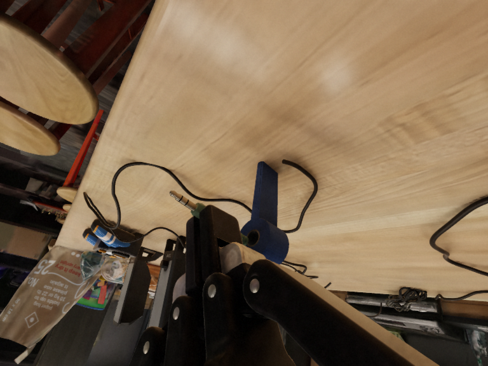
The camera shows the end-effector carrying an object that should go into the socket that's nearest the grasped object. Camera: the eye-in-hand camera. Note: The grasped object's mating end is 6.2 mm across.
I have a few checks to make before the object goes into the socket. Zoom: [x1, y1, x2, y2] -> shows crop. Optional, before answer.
[200, 220, 300, 320]
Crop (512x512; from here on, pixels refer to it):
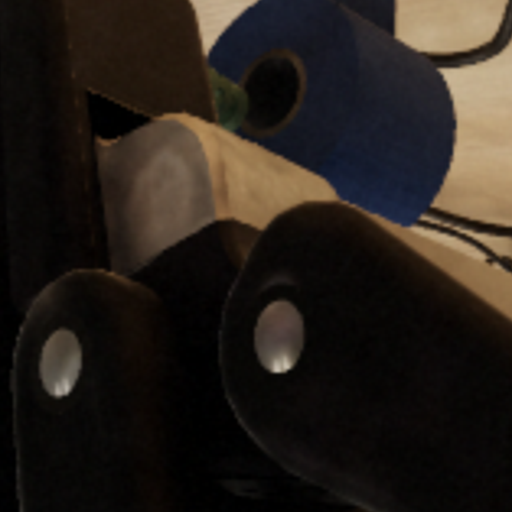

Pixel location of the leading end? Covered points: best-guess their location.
(230,113)

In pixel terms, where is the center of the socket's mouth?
(269,92)

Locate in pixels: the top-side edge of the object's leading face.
(244,90)

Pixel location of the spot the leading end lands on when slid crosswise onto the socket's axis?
(255,85)

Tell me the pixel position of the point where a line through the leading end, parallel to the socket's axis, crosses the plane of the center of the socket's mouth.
(245,119)

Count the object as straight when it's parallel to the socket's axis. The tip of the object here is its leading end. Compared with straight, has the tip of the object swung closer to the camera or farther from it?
closer

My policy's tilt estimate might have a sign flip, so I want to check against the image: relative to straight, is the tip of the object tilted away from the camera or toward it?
The tip is tilted toward the camera.

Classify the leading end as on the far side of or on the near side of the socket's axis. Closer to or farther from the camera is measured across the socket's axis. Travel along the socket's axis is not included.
Far side

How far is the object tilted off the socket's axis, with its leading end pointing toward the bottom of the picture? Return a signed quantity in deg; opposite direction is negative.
+6
